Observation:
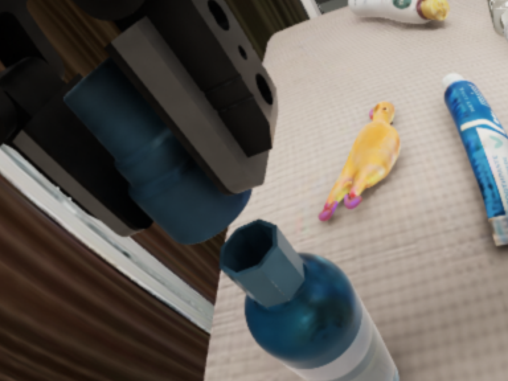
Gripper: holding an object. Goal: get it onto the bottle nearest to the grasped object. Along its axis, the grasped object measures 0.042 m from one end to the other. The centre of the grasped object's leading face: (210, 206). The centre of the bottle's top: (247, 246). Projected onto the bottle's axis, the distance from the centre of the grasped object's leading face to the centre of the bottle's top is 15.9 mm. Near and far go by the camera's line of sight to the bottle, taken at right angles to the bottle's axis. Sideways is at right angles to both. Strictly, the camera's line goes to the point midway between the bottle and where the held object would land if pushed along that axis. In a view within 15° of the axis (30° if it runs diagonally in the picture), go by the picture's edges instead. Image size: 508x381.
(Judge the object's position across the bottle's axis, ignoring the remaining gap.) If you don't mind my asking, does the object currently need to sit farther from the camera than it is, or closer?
closer
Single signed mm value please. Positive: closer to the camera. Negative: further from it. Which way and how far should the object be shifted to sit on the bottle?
1
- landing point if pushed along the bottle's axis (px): (244, 244)
